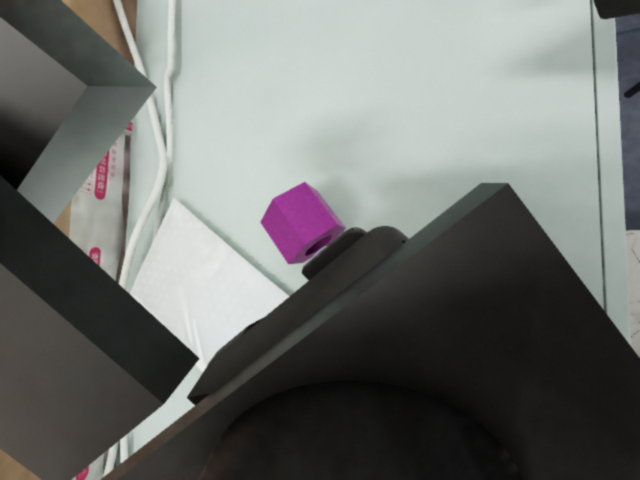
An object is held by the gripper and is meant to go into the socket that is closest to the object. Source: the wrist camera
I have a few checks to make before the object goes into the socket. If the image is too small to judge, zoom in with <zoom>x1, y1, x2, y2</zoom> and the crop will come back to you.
<zoom>270, 210, 370, 310</zoom>
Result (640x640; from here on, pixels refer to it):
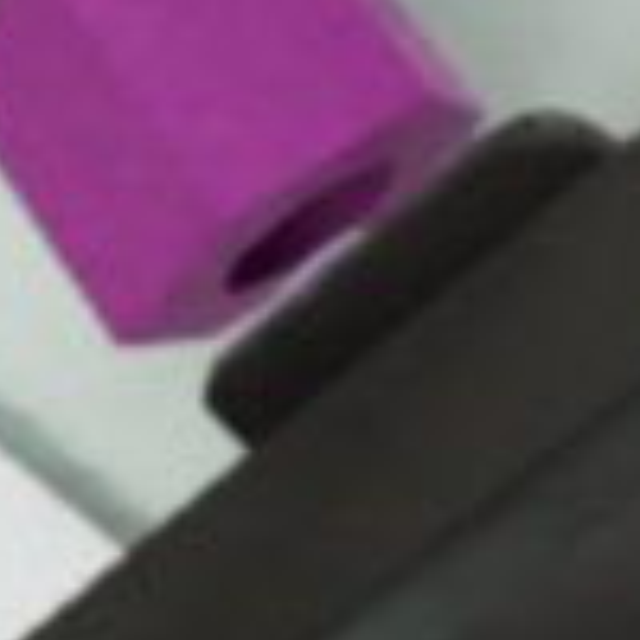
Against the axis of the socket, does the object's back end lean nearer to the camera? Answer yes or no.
Yes
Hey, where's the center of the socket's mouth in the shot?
(311, 228)
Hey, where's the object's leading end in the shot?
(330, 261)
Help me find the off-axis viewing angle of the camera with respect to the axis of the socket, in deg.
77
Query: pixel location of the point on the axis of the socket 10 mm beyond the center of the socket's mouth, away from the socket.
(370, 311)
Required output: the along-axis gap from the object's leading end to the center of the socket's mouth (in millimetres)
3.7
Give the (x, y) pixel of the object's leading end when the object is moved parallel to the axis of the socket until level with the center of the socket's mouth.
(309, 231)
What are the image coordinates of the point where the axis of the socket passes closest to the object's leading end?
(332, 258)
